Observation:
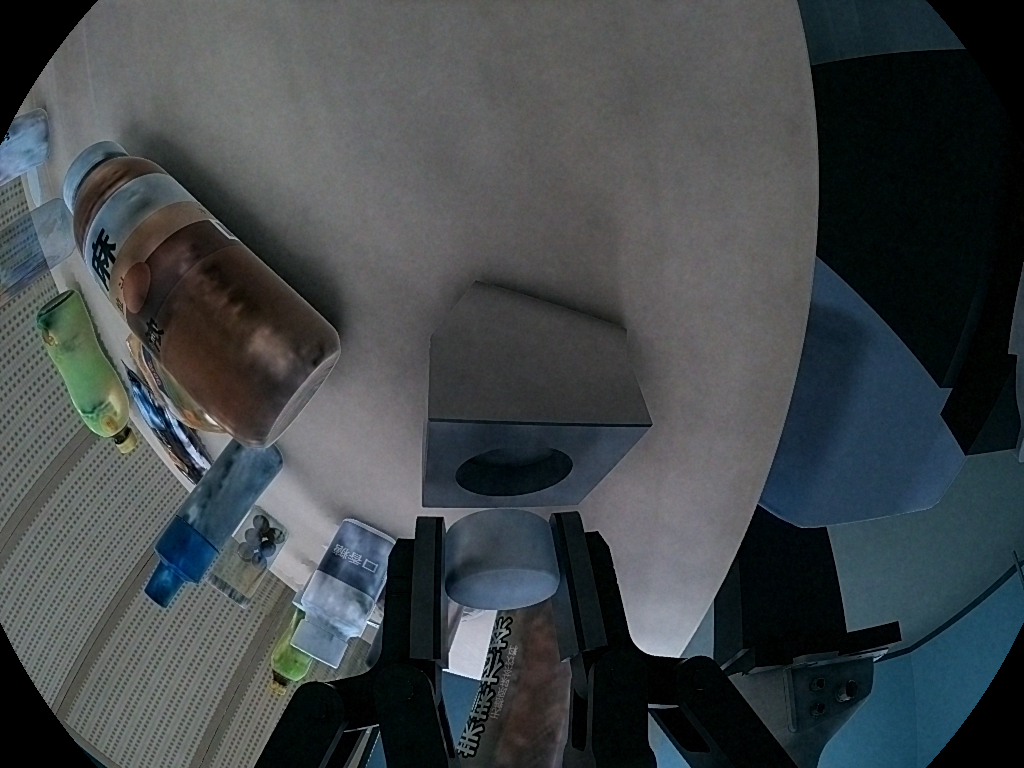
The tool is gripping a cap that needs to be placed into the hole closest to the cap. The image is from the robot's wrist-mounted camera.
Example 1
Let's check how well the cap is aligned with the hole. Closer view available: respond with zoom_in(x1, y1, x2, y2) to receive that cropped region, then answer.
zoom_in(360, 390, 630, 660)
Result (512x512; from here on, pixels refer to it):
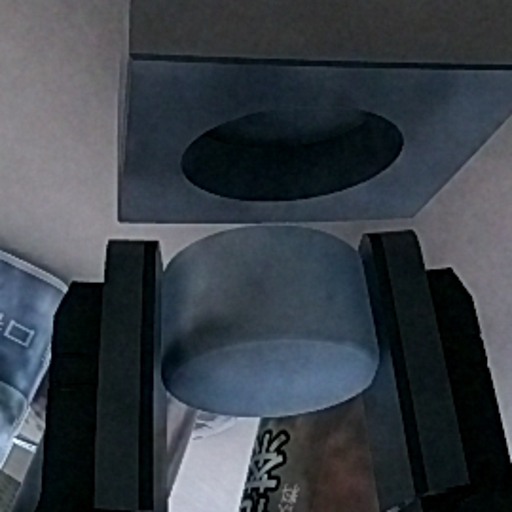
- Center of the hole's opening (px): (293, 160)
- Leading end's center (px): (263, 277)
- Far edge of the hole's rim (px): (294, 200)
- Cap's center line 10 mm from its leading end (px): (268, 337)
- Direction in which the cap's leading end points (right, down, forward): [-0.09, -0.60, 0.80]
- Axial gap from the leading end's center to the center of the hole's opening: 16.4 mm
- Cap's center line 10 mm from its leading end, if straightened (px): (270, 343)
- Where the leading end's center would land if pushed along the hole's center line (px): (253, 177)
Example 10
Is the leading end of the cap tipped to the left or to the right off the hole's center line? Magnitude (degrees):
Right, 0.3°
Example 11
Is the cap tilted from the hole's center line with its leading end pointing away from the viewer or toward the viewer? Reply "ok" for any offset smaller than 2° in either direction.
Away
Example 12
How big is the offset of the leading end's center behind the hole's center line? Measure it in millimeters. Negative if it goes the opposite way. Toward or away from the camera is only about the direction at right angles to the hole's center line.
4.9
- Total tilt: 15.1°
